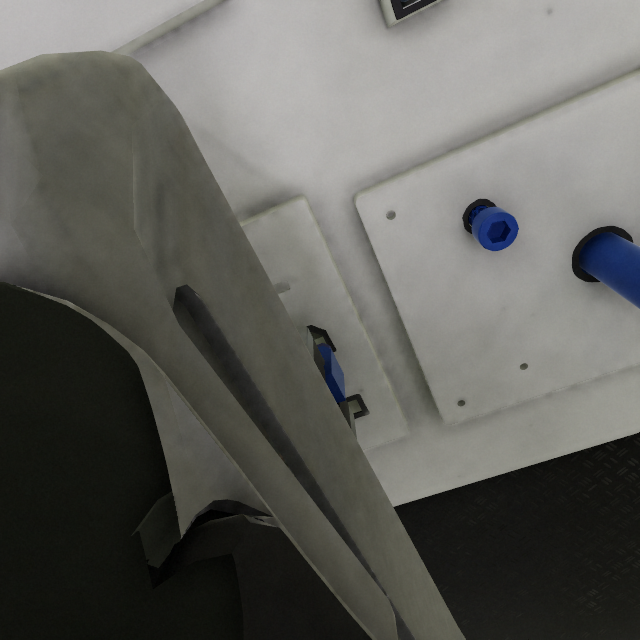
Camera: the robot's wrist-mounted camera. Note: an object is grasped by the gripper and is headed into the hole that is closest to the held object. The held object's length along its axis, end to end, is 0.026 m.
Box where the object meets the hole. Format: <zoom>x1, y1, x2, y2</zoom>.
<zoom>260, 290, 360, 390</zoom>
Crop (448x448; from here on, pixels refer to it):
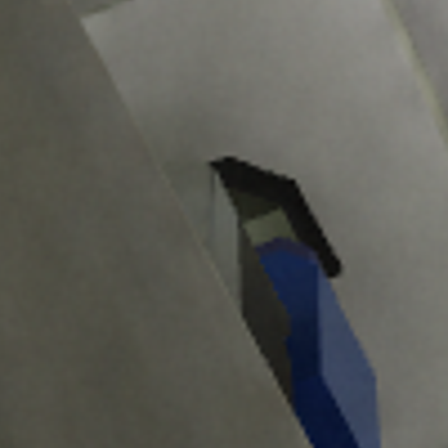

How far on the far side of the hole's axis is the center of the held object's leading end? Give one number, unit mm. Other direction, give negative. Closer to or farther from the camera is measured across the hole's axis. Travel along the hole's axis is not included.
-1.9
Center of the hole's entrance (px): (193, 252)
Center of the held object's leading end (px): (232, 298)
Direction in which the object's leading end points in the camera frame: [0.01, -0.46, 0.89]
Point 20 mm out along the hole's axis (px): (185, 375)
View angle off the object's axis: 32°
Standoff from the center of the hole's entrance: 10.6 mm
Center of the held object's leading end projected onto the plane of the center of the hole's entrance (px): (234, 236)
